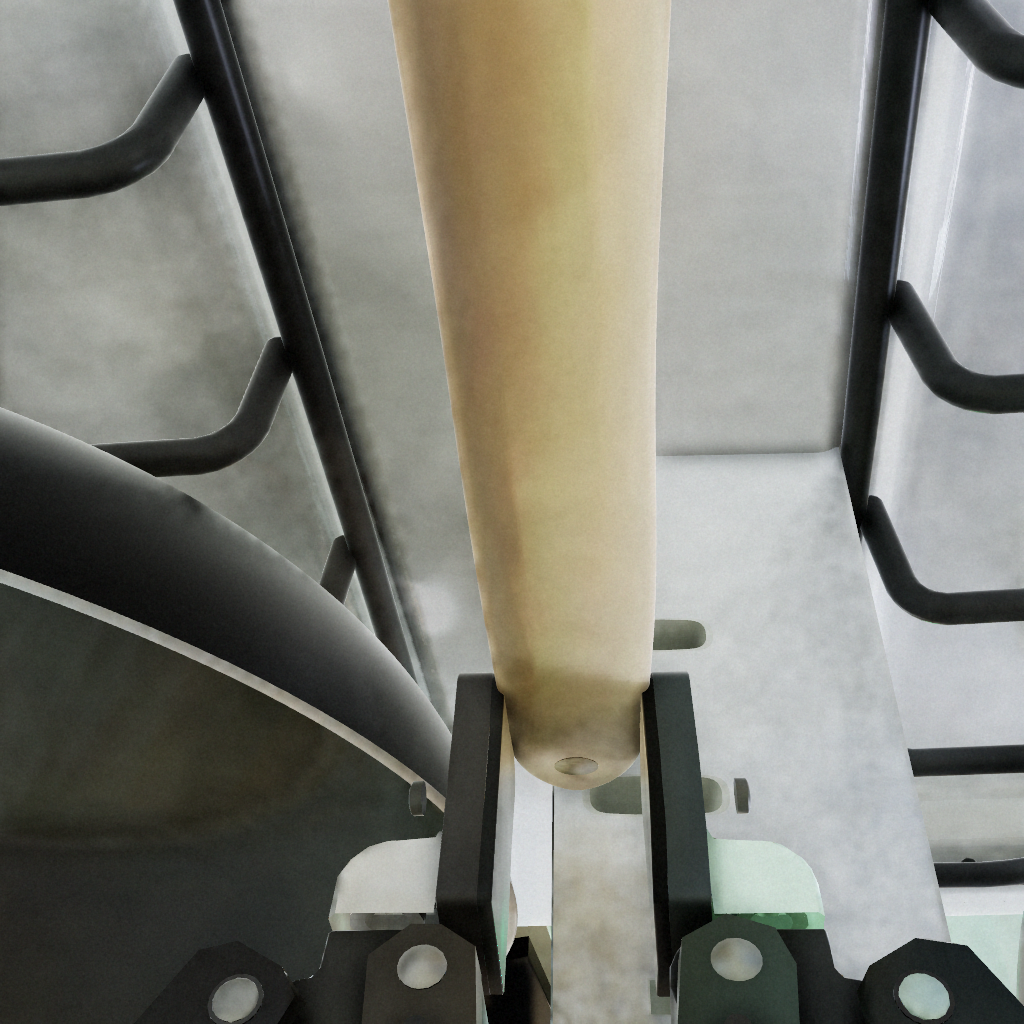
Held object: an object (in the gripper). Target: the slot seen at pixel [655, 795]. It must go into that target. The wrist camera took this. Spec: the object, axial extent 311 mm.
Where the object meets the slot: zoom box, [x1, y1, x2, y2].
[290, 460, 850, 1020]
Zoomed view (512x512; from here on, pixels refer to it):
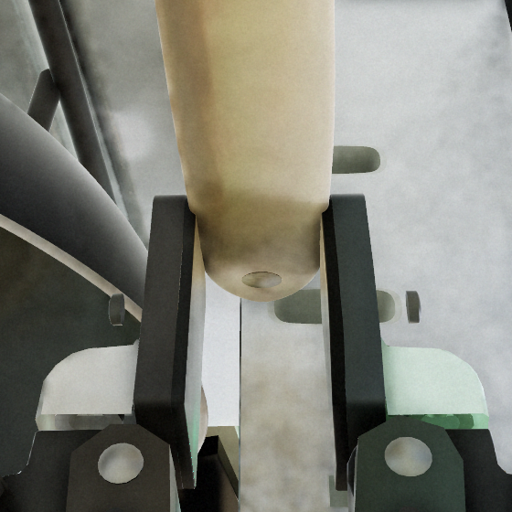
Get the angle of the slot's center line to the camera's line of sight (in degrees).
30
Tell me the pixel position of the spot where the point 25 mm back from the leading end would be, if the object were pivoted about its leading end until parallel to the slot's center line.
(260, 198)
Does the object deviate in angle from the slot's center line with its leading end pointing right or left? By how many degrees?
1° right
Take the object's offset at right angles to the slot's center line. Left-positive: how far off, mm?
12.3 mm
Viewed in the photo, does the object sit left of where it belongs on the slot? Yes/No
Yes
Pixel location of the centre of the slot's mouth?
(334, 306)
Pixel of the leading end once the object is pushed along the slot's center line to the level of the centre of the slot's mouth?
(264, 322)
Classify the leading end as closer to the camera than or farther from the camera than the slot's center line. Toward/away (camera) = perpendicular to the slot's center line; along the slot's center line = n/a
closer
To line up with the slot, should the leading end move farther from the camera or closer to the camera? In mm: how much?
3.7 mm farther
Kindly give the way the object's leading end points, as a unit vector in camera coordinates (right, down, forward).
[0.08, 0.57, 0.82]
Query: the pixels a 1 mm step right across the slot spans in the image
5.7
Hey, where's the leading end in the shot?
(263, 286)
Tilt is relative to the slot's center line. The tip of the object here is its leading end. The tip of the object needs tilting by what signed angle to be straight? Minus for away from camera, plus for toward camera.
+9°
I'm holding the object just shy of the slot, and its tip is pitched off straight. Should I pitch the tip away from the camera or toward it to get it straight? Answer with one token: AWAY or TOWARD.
TOWARD
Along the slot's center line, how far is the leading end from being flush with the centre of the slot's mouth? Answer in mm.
12.1 mm
